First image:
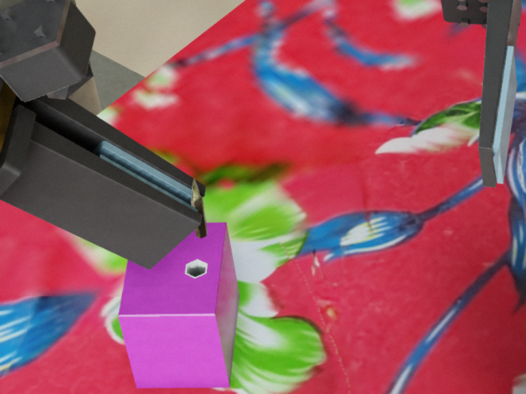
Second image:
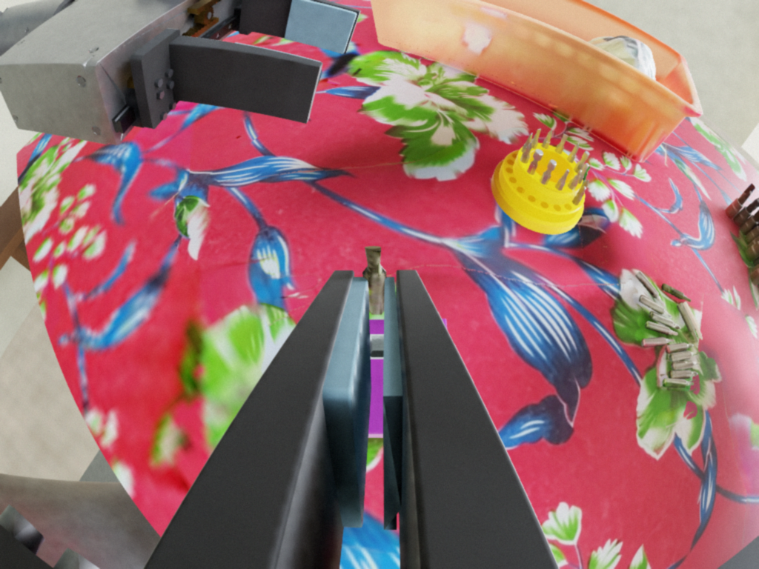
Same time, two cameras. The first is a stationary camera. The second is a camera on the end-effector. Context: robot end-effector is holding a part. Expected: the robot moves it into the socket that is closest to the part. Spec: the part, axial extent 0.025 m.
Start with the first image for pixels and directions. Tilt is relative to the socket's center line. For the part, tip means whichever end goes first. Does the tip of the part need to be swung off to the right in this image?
Yes.

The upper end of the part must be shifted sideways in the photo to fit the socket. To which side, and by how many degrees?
Left, 2°

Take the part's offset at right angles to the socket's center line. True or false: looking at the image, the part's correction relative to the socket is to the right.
False

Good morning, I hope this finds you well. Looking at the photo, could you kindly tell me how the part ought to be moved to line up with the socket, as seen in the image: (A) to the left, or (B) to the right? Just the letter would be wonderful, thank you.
A

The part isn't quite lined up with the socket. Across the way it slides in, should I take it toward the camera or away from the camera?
away

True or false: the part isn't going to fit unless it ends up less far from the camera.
False
